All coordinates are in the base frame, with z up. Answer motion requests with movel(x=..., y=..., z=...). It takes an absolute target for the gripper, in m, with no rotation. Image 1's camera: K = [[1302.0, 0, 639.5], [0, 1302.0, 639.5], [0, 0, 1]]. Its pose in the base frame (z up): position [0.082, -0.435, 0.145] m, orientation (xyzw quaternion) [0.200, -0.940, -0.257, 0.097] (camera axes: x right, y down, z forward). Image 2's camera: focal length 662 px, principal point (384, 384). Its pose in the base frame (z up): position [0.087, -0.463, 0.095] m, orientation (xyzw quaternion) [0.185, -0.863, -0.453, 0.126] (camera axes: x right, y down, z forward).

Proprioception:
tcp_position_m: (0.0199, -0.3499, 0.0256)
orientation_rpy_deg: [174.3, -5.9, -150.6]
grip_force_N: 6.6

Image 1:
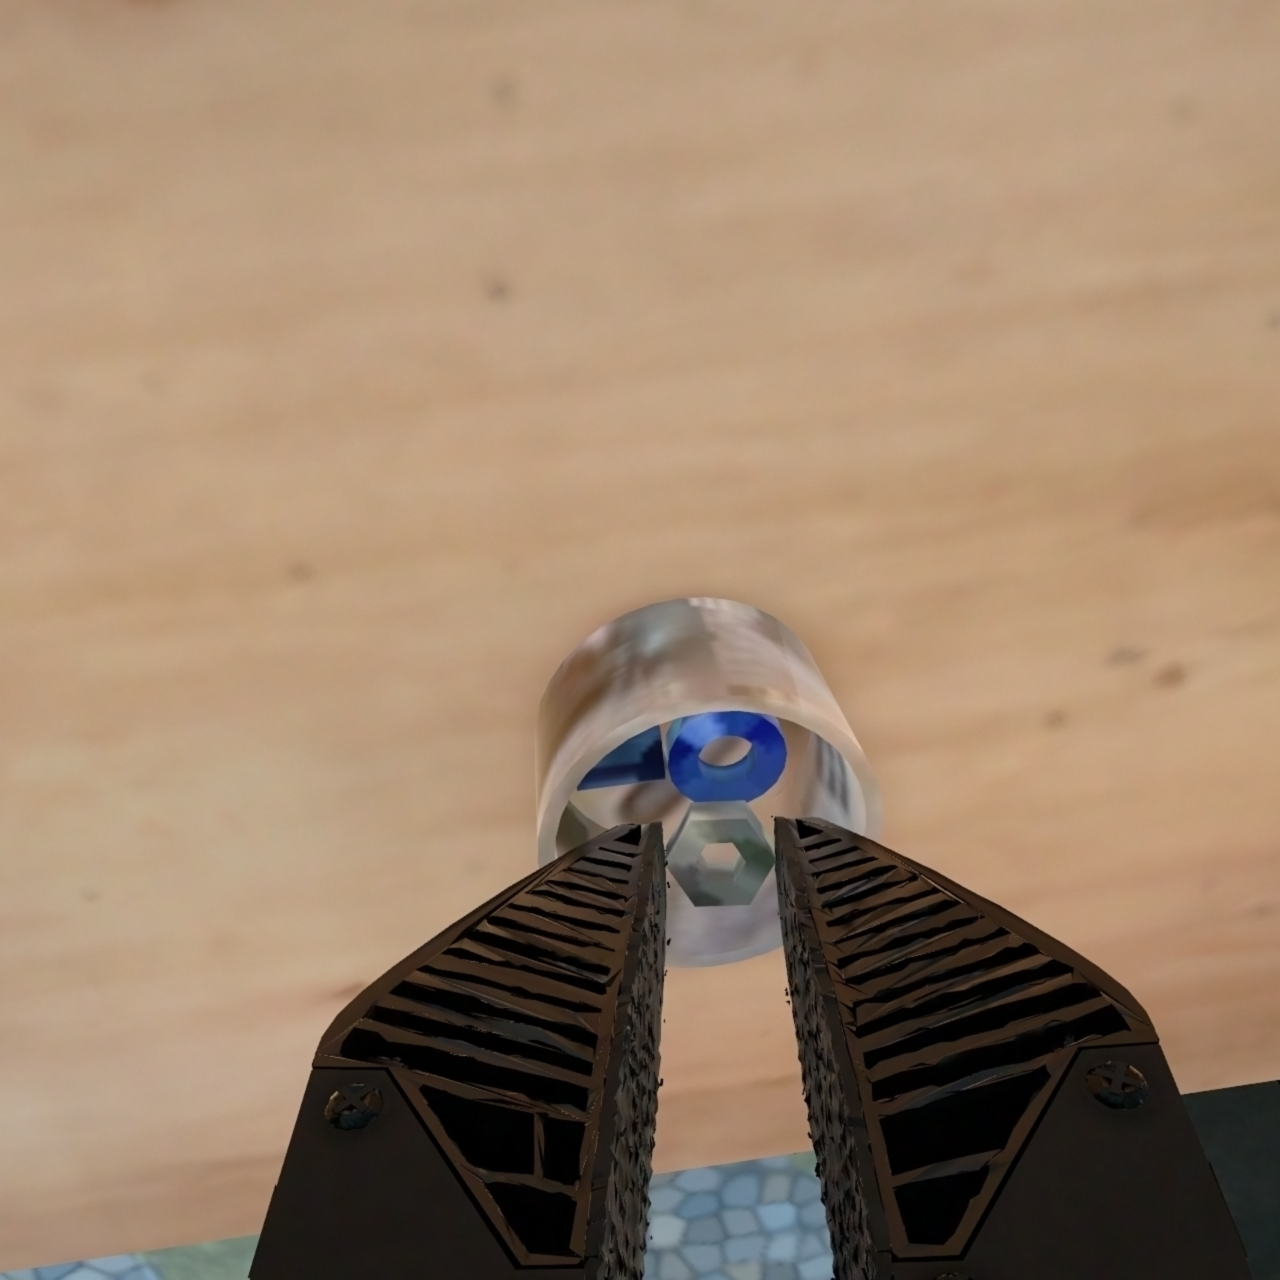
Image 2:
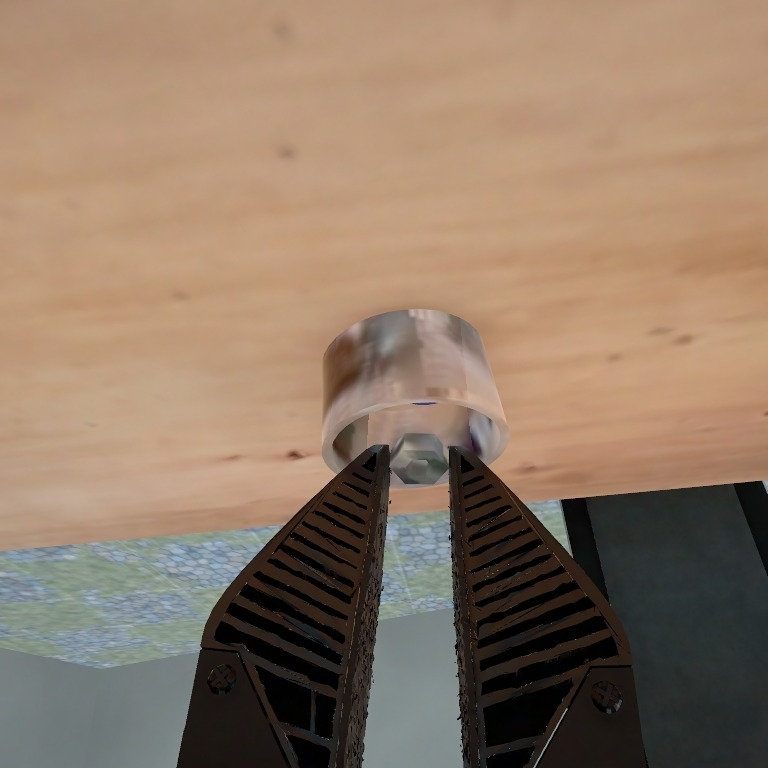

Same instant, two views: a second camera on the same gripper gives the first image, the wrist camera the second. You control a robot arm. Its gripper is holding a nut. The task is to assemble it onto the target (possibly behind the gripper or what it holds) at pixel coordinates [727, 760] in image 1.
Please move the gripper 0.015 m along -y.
movel(x=0.0199, y=-0.3649, z=0.0256)

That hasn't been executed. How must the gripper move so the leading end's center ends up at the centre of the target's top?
movel(x=0.0167, y=-0.3509, z=0.0084)
